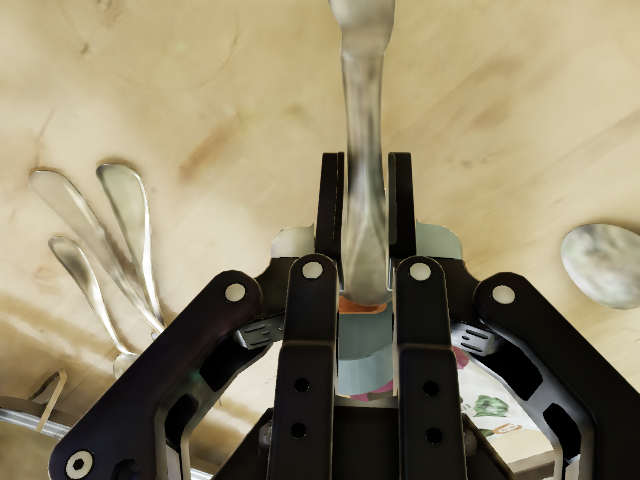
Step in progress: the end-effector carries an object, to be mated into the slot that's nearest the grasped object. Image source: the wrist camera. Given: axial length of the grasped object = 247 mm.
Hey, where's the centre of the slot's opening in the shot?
[346, 304]
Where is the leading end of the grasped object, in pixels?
[370, 303]
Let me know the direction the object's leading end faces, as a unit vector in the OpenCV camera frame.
[0.10, 0.64, 0.76]
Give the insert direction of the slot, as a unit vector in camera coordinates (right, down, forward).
[0.09, 0.72, 0.69]
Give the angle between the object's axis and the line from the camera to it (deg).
33
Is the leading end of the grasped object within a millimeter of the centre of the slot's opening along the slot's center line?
Yes
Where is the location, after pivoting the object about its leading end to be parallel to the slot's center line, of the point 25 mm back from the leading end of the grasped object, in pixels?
[368, 263]
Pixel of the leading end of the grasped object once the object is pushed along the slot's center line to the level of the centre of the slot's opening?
[370, 304]
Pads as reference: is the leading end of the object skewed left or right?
Right
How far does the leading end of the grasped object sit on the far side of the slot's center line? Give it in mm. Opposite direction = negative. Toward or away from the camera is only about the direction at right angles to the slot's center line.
-0.5
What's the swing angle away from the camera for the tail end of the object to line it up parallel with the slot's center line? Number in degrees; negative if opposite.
6
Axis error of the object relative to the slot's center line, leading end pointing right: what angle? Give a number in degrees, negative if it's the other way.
0
